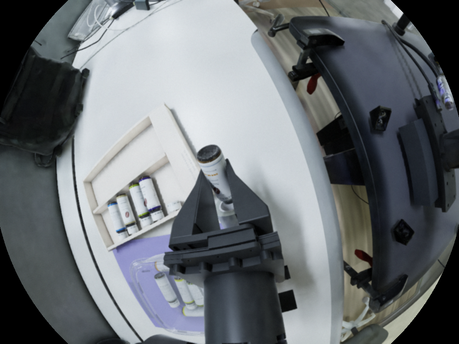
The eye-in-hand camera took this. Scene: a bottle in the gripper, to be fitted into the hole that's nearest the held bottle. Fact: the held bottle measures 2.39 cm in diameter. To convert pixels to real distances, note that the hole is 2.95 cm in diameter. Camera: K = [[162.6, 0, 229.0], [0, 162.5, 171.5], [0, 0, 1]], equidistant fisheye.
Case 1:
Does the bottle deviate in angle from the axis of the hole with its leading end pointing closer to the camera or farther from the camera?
farther
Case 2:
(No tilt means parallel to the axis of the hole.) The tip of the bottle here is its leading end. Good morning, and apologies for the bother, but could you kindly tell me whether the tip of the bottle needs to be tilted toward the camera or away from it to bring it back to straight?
Toward
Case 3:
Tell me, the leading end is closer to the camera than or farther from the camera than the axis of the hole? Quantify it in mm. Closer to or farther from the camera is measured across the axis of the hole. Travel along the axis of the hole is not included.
Hard to tell from this view: somewhere between 8.0 mm closer and 2.0 mm farther. I'd look again from closer, or from another side.
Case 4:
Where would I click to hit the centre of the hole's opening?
(231, 202)
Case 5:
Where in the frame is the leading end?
(229, 198)
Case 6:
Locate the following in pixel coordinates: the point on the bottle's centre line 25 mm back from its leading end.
(222, 184)
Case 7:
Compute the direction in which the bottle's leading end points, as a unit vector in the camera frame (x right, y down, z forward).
[0.27, 0.69, 0.67]
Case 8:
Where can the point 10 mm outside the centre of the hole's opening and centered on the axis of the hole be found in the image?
(228, 196)
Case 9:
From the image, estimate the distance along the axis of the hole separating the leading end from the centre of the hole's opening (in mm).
10.1
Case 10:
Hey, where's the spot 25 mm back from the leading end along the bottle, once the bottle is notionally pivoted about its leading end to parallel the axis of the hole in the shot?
(220, 180)
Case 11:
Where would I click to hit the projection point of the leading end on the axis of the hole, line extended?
(228, 196)
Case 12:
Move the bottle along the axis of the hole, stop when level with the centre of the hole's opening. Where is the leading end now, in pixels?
(232, 204)
